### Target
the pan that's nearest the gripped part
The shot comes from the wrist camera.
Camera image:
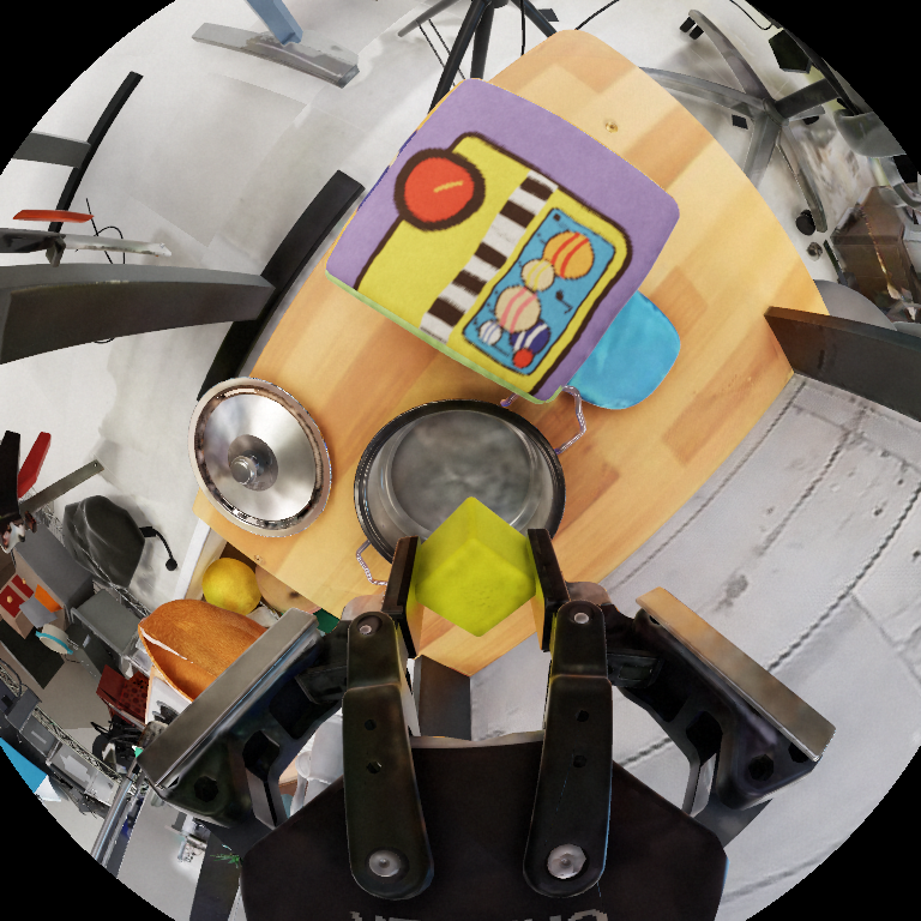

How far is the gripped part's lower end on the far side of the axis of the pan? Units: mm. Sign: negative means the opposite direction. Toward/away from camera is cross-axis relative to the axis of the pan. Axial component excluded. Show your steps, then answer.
Leading end at (474, 543), pan at (459, 505)
Gap along the axis ≈ 39.7 mm
Pushed straight in, it lands at (472, 493)
Its miss has a component of 12.5 px to the near side
Scale that way ≈ 1.92 px/mm
Offset = 12.5 / 1.92 = 6.5 mm
=> -6.5

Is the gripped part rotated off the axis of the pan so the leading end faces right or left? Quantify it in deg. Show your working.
Leading end at (474, 543)
20 mm back along its center line: (475, 577)
If it were straight, that would be at (475, 578)
The difference has a component of 0.1 px left
At about 3.16 px/mm, that's 0.1 / 3.16 = 0.0 mm
Its rear end leans asin(0.0 / 20) = 0° that way
=> 0°

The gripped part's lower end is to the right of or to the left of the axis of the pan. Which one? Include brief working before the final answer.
Leading end at (474, 543), pan at (459, 505)
Gap along the axis ≈ 39.7 mm
Pushed straight in, it lands at (472, 493)
Its miss has a component of 13.1 px right
Scale that way ≈ 2.18 px/mm
Offset = 13.1 / 2.18 = 6.0 mm
=> Right
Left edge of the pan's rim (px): (357, 505)
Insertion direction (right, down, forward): [0.01, -0.38, 0.93]
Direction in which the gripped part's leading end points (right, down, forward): [0.01, -0.36, 0.93]
